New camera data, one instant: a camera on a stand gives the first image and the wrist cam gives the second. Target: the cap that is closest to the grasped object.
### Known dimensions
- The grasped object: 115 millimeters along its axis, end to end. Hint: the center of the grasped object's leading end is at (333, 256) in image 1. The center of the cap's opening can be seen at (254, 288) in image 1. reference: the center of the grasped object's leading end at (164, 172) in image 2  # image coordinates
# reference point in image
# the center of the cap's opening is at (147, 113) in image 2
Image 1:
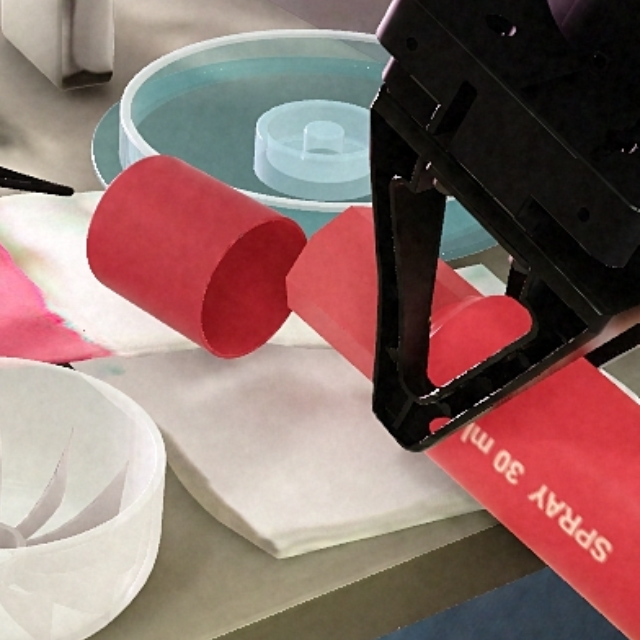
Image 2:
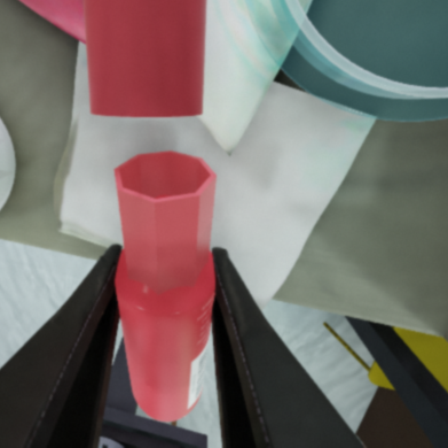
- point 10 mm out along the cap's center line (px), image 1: (287, 307)
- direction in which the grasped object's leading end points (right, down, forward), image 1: [-0.62, -0.59, 0.52]
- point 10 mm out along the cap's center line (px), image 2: (147, 145)
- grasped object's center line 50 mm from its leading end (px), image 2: (166, 289)
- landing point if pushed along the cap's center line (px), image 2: (164, 116)
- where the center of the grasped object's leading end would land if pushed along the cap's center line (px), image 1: (282, 228)

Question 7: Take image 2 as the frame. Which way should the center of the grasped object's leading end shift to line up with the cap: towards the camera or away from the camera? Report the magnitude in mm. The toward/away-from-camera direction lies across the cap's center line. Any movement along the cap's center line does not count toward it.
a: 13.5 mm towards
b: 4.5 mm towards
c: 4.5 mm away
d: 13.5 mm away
d

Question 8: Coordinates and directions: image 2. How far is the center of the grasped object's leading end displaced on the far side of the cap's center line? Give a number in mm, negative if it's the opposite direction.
-13.5

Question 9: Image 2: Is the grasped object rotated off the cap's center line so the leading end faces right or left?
left

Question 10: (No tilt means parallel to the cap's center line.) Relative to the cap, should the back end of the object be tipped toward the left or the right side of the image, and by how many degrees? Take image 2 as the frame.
Toward the left side, 1.5 degrees

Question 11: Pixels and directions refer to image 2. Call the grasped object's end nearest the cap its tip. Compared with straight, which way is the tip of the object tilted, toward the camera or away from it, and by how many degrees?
Toward the camera, 12.9°

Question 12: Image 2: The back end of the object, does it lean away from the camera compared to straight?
Yes

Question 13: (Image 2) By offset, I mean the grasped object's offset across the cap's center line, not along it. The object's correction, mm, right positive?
-4.7 mm

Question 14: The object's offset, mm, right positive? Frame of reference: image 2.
4.7 mm
